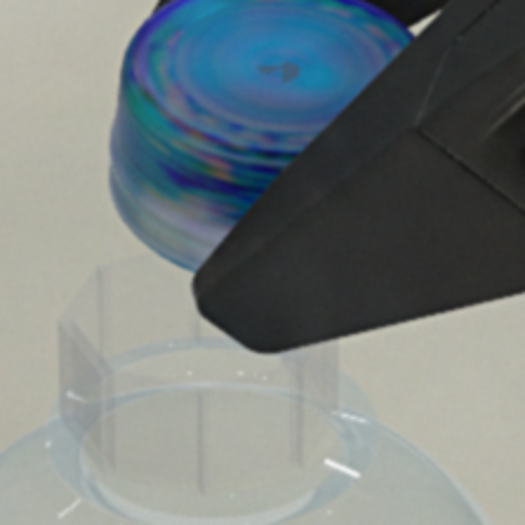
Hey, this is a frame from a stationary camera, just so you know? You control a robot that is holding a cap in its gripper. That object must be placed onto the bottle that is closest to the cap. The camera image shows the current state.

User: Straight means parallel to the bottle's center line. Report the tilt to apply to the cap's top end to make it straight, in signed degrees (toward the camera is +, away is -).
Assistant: -5°

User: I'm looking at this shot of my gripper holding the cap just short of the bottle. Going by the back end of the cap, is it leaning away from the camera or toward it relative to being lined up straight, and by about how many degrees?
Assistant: Toward the camera, 5°

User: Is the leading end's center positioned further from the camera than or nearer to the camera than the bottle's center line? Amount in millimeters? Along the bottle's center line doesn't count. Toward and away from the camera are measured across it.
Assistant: Further, 14.9 mm

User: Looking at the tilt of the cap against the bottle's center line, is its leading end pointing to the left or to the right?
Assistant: Left

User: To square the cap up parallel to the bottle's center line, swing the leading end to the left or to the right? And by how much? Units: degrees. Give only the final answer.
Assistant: Right, 5°

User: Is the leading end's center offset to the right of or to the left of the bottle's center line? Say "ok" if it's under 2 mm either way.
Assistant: Right

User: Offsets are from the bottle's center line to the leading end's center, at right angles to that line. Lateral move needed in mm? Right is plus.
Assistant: -7.0 mm

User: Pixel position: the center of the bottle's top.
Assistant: (198, 316)

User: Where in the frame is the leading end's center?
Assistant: (268, 192)

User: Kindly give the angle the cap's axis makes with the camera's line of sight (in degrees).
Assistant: 53°

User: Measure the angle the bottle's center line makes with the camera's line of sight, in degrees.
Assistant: 57°

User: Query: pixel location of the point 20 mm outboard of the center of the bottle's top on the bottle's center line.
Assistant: (197, 142)

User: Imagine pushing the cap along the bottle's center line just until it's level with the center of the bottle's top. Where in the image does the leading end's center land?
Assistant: (268, 234)
